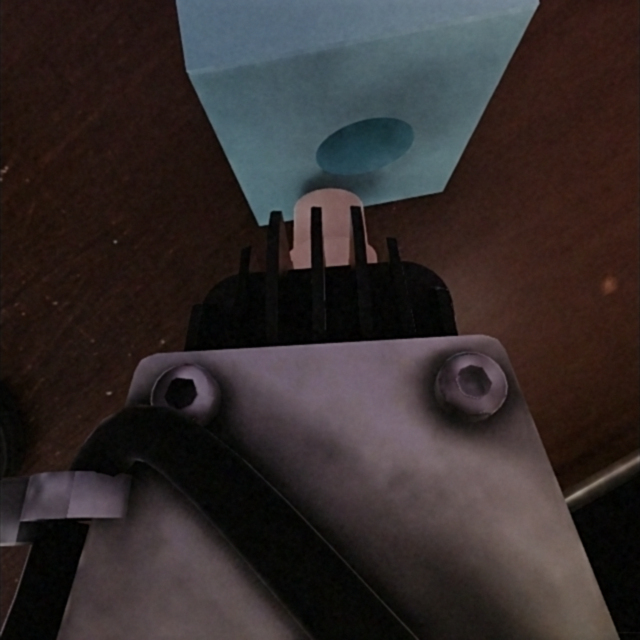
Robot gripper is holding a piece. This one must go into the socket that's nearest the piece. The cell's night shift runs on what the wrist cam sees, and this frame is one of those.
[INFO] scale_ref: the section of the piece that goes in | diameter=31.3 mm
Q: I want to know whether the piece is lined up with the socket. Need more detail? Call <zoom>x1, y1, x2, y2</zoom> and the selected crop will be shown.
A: <zoom>180, 20, 470, 310</zoom>
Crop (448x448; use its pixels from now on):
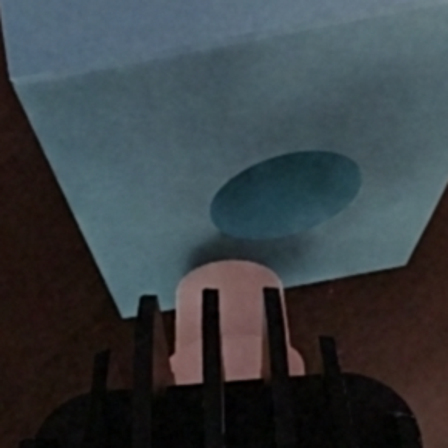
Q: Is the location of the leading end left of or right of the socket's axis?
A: Left
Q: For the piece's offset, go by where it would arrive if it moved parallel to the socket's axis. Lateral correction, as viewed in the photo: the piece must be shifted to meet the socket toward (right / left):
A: Right
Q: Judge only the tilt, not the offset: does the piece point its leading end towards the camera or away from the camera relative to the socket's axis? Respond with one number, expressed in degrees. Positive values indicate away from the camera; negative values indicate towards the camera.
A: 10
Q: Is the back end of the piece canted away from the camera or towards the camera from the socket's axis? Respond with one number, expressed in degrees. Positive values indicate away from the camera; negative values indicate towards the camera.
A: -10
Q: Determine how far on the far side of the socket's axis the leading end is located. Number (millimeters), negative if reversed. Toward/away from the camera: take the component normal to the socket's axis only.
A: 17.2
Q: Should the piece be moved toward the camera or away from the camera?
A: toward the camera
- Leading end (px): (229, 288)
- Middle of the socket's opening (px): (285, 199)
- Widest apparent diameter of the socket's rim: 158 px
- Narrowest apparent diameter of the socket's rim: 79 px
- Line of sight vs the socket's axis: 61°
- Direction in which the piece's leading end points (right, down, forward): [-0.04, -0.95, 0.31]
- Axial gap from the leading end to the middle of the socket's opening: 8.9 mm
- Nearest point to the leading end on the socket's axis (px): (293, 238)
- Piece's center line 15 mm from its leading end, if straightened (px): (241, 349)
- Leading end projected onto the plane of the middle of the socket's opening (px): (222, 253)
